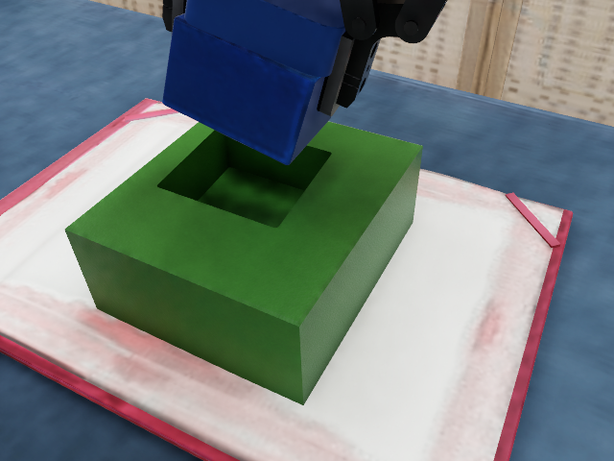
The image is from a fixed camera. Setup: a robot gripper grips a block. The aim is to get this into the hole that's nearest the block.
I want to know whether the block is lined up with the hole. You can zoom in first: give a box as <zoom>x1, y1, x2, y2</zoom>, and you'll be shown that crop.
<zoom>70, 0, 440, 370</zoom>
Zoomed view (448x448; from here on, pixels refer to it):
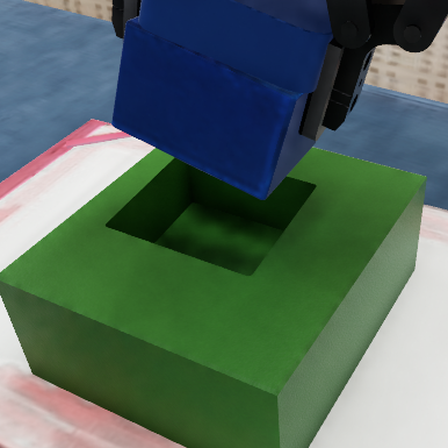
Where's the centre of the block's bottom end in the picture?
(219, 136)
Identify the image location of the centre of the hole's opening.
(213, 204)
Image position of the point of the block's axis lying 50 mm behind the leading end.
(252, 3)
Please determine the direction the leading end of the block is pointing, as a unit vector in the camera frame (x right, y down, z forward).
[-0.27, 0.76, 0.58]
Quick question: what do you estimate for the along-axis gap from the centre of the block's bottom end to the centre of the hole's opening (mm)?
29.5 mm
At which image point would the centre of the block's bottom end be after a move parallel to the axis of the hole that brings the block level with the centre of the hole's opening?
(225, 200)
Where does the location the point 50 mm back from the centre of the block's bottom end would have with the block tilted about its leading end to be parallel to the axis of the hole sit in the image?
(206, 2)
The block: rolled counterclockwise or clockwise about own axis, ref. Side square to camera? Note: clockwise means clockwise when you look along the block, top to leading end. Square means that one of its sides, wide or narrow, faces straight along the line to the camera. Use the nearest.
Clockwise
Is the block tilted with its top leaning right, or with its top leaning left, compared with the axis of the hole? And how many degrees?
Right, 18°
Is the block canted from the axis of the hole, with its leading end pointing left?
Yes
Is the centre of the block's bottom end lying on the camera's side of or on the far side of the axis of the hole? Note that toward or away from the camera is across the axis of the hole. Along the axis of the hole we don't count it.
Far side
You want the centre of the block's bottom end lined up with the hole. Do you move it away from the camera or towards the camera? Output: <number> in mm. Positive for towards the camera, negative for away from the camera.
2.2
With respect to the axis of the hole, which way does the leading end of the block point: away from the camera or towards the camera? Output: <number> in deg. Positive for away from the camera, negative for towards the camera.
-2
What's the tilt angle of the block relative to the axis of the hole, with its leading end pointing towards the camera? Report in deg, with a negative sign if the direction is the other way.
2
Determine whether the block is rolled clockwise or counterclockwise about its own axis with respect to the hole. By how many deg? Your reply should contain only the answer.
Counterclockwise, 3°
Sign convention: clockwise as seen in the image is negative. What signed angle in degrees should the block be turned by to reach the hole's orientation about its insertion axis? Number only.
-3
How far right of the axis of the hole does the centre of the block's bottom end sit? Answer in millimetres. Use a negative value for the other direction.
5.0
